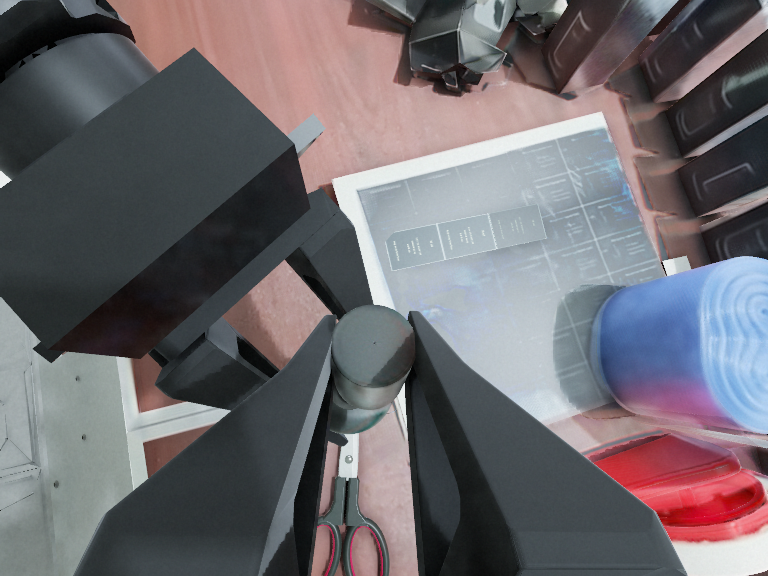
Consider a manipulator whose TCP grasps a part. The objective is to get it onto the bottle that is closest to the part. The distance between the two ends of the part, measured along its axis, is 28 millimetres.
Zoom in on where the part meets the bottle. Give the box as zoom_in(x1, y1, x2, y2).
zoom_in(300, 310, 420, 430)
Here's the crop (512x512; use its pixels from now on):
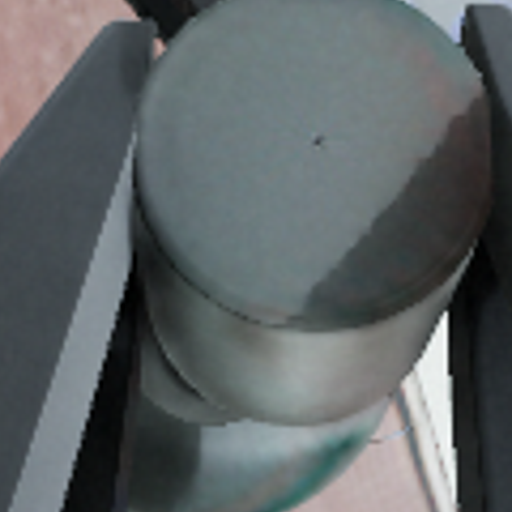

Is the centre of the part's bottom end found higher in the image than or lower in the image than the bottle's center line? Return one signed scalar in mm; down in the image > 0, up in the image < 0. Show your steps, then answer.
Leading end at (295, 276), bottle at (218, 339)
Gap along the axis ≈ 5.2 mm
Pushed straight on, it lands at (291, 275)
Its miss has a component of 63.4 px up in the image
Scale that way ≈ 14.23 px/mm
Offset = 63.4 / 14.23 = 4.5 mm
Final answer: -4.5

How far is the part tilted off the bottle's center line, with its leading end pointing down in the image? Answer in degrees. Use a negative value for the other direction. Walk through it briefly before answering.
Leading end at (295, 276)
20 mm back along its center line: (309, 187)
If it were straight, that would be at (312, 281)
The difference has a component of 94.4 px up in the image
At about 17.16 px/mm, that's 94.4 / 17.16 = 5.5 mm
Its back end leans asin(5.5 / 20) = 16° that way, so its leading end points down in the image
Final answer: 16
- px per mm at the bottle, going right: 14.0
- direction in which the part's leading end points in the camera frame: [-0.07, 0.45, 0.89]
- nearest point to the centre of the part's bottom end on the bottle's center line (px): (219, 342)
